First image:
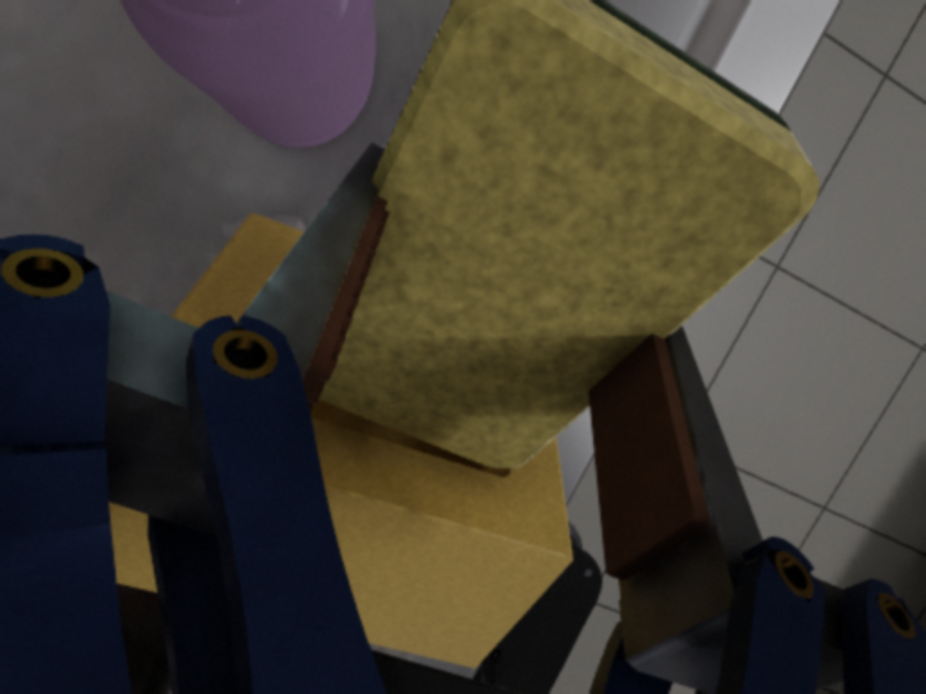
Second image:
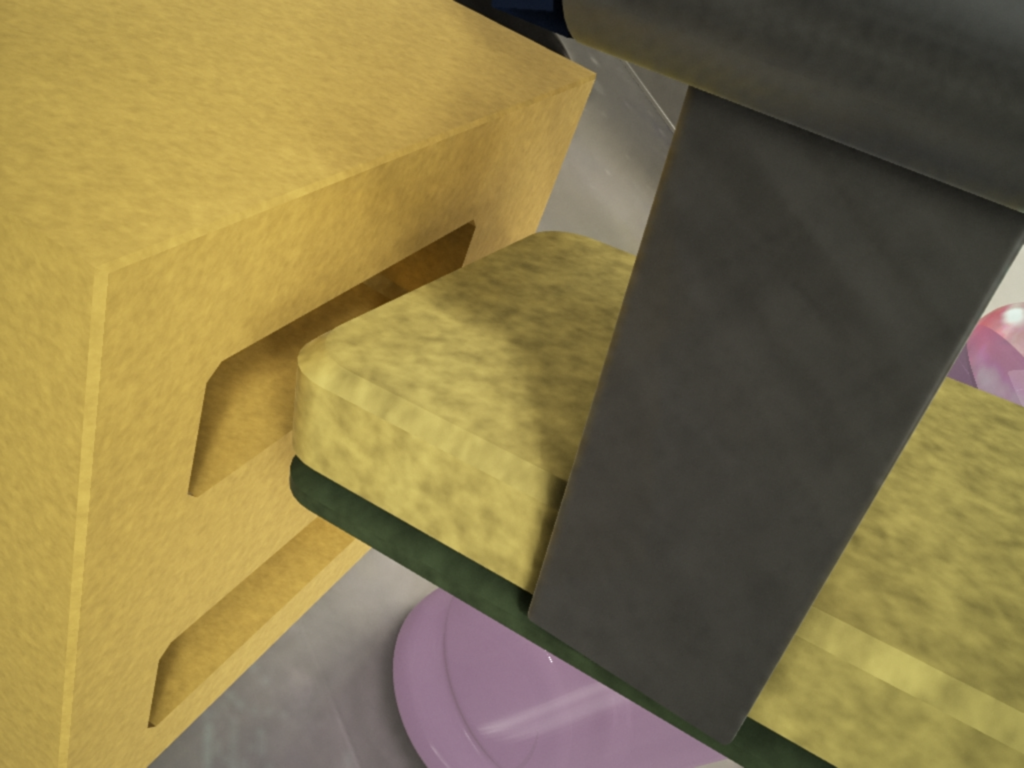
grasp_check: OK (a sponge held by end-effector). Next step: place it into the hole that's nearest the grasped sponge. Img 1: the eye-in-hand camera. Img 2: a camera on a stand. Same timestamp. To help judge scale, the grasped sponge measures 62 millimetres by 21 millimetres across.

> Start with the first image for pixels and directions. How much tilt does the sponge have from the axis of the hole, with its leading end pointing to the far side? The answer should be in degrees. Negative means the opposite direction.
9
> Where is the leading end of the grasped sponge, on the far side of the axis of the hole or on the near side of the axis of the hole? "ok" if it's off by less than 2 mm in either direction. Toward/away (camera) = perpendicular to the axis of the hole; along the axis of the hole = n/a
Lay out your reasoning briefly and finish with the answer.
The first image: leading end at [408, 404], hole at [403, 415]
The second image: leading end at [427, 336], hole at [353, 340]
Let g be the gap along the axis, d the offset away from the first image's camera, and s the offset to the right in the first image
s ≈ -0.1 mm
In the first image it looks 3.1 mm out along the axis: 0.74 g + 0.67 d = 3.1
In the second image it looks -5.9 mm across the axis (down is positive): 0.89 d + 0.45 s = -5.9
Solving: g = 10.1 mm, d = -6.6 mm
=> Near side
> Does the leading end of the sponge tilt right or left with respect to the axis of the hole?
Left
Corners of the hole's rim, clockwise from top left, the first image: [299, 352], [508, 422], [510, 479], [277, 406]
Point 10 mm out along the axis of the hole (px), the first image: [416, 389]
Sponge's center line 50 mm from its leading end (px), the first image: [508, 269]
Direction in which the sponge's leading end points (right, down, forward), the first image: [-0.45, 0.59, 0.67]
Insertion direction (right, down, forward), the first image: [-0.39, 0.74, 0.55]
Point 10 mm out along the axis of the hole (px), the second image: [409, 375]
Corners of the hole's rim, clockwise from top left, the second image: [208, 368], [479, 215], [442, 323], [185, 505]
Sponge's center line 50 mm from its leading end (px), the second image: [765, 495]
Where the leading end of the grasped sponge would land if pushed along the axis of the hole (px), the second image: [369, 301]
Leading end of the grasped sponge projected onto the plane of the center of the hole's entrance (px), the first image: [396, 430]
